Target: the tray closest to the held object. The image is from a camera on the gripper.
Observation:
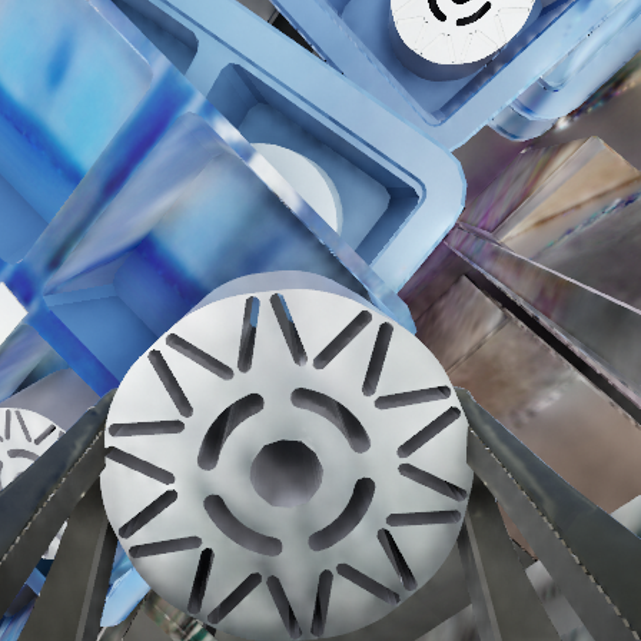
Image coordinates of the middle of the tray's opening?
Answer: (206, 312)

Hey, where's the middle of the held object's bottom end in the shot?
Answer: (283, 395)

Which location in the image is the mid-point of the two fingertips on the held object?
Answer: (285, 405)

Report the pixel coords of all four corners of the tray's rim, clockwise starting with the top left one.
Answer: (188, 102), (412, 332), (220, 487), (36, 296)

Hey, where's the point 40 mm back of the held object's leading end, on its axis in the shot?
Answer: (286, 472)

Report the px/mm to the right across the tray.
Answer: 2.5

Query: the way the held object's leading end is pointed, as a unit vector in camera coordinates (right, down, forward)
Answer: [0.00, -0.11, 0.99]

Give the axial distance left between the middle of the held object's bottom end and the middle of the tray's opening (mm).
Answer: 29.4 mm

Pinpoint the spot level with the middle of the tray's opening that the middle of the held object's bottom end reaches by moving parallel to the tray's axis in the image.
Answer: (299, 357)

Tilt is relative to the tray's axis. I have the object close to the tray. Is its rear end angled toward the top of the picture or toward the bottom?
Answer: Top

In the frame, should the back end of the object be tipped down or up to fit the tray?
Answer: down

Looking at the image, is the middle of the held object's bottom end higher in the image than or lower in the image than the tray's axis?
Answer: Lower

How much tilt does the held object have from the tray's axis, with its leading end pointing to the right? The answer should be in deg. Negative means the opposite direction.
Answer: -13

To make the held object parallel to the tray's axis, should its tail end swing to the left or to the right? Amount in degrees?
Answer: Left, 13 degrees

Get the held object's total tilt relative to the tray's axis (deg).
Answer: 14 degrees
